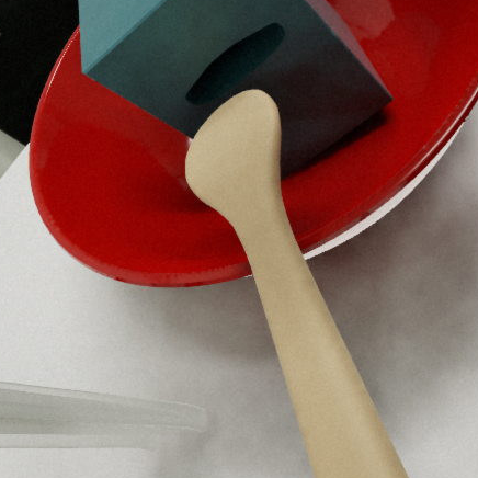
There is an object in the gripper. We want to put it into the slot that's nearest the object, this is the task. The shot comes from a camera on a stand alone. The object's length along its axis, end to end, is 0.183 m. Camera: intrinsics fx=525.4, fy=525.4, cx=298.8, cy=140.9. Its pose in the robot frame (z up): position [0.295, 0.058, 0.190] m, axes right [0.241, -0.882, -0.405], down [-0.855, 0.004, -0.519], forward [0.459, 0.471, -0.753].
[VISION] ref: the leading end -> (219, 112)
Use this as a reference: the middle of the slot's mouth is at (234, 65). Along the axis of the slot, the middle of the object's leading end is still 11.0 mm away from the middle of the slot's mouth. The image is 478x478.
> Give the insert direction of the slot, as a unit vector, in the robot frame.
[0.83, 0.56, 0.00]
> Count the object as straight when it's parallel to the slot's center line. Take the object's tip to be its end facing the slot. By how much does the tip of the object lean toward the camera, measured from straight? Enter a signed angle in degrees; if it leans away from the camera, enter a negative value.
-12°
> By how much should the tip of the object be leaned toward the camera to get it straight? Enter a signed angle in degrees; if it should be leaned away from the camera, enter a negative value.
12°
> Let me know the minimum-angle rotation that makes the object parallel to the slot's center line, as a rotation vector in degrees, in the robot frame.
[6, -9, -6]
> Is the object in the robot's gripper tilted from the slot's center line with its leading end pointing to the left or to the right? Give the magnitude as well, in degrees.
Left, 3°
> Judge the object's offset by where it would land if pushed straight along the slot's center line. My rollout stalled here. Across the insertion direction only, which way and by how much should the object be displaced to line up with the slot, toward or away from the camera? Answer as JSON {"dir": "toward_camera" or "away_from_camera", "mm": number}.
{"dir": "toward_camera", "mm": 4.9}
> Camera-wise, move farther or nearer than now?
Nearer
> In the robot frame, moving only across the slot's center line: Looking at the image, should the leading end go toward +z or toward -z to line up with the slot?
+z
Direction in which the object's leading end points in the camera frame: [-0.31, -0.53, 0.79]
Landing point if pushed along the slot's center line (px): (211, 86)
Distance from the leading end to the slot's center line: 9.2 mm
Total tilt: 13°
